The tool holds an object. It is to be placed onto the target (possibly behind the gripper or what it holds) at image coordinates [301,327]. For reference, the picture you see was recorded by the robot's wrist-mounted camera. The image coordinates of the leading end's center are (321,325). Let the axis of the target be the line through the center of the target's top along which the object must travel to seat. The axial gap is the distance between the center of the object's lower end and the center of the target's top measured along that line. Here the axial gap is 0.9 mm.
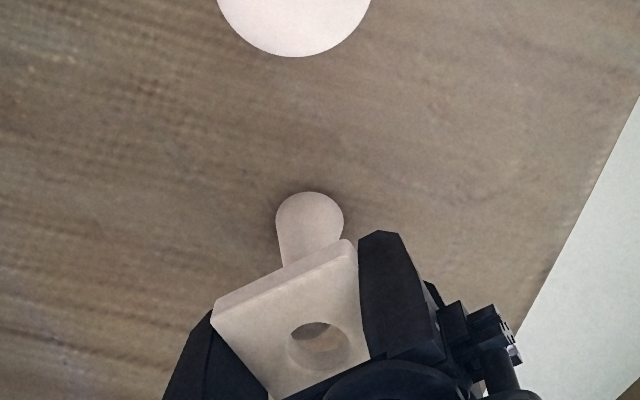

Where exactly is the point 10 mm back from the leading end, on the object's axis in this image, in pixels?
(319,348)
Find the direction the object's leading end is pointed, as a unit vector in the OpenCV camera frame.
[0.04, -0.47, 0.88]
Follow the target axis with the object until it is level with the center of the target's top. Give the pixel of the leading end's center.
(321,323)
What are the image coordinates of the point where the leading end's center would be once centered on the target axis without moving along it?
(301,329)
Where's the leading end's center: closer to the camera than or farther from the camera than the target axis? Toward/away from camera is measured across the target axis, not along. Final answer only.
Closer
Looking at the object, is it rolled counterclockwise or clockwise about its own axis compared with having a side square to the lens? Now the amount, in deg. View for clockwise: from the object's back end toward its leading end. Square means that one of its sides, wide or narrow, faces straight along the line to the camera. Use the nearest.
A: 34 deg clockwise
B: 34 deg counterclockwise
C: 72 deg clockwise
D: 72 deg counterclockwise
B
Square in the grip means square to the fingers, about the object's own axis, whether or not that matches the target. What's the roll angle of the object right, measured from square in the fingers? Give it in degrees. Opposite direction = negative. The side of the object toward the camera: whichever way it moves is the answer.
1
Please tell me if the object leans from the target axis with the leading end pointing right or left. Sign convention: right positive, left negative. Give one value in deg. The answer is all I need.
1
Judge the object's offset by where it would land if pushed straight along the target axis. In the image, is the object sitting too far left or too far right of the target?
Right
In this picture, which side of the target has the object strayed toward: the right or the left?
It has strayed toward the right.
